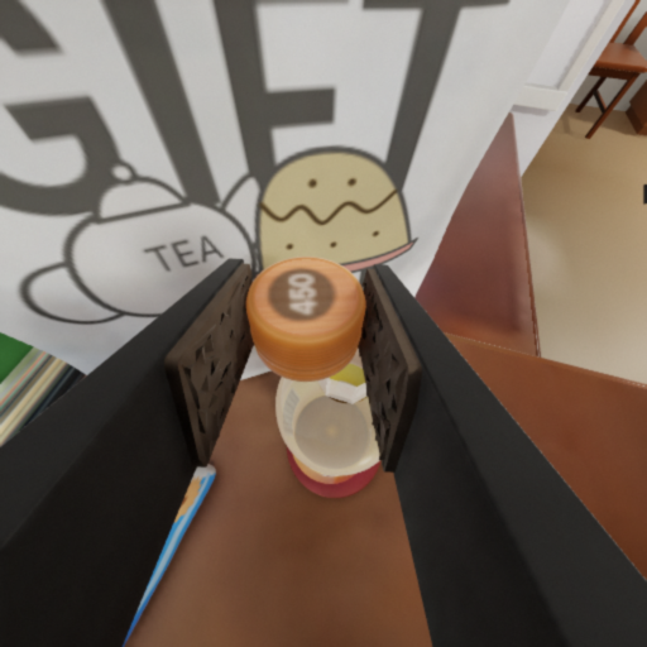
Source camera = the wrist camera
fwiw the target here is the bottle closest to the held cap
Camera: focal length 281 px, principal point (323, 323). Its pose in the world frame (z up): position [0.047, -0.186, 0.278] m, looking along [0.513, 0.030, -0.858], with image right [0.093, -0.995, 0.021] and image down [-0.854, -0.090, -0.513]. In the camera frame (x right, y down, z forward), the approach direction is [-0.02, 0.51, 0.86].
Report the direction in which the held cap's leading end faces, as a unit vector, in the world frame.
[-0.10, 0.01, -1.00]

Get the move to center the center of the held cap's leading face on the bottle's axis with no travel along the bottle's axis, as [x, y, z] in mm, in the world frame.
[0.5, -14.9, 0.0]

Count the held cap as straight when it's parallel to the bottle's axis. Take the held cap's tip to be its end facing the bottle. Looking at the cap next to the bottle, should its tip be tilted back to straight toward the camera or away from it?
Its tip should be tilted back away from the camera.

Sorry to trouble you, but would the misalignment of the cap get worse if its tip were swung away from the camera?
No

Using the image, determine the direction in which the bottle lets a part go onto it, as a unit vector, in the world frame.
[0.00, 0.00, -1.00]
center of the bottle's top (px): (351, 353)
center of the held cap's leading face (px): (307, 334)
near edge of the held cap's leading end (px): (299, 382)
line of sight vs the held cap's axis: 34°
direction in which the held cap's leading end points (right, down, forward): [-0.04, 0.59, 0.80]
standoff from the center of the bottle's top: 11.3 mm
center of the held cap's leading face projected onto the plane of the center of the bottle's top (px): (308, 350)
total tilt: 6°
